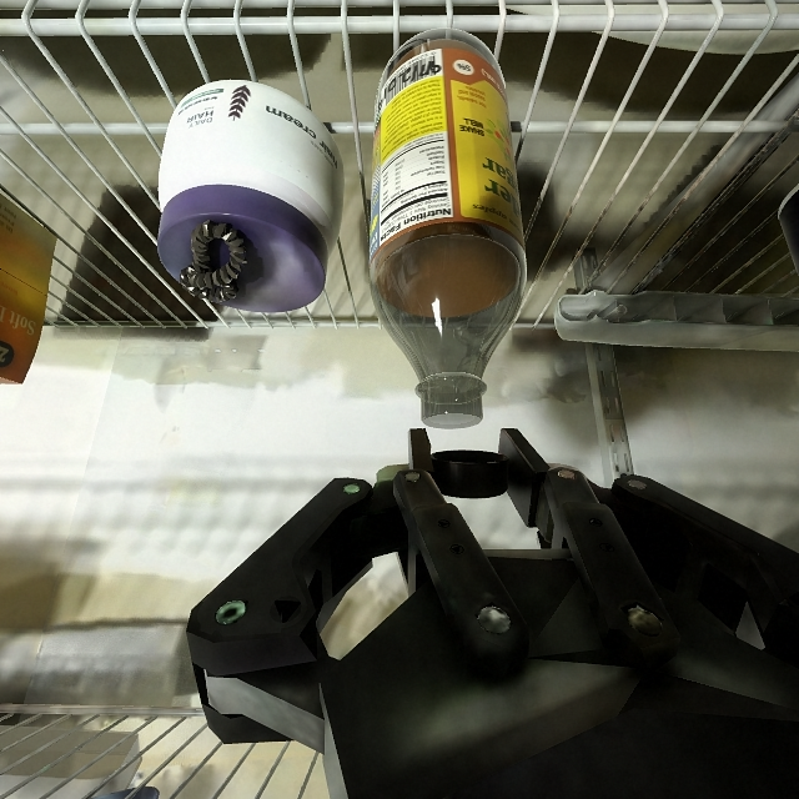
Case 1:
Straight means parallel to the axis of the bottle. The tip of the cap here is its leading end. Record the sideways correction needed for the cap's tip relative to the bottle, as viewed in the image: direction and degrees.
Left, 2°
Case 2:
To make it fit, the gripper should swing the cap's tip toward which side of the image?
Left
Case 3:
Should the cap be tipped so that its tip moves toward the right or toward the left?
Its tip should move toward the left.
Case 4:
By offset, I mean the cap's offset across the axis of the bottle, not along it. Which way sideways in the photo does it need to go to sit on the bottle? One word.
left
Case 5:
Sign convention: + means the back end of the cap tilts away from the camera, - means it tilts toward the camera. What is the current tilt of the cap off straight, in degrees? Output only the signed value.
+21
